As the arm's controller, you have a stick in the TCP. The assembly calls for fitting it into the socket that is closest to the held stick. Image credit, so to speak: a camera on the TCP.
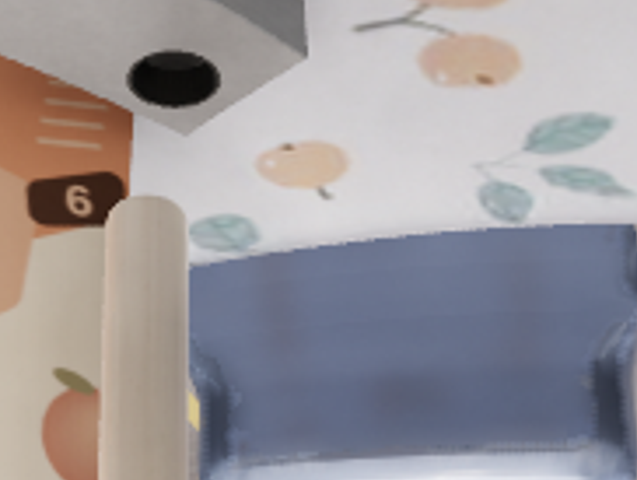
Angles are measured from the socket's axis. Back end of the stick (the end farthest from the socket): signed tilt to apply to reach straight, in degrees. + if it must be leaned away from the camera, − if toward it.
6°
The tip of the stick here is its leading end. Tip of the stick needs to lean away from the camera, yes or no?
No
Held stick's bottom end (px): (147, 209)
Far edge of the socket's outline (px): (172, 105)
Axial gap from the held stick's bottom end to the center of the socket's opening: 37 mm
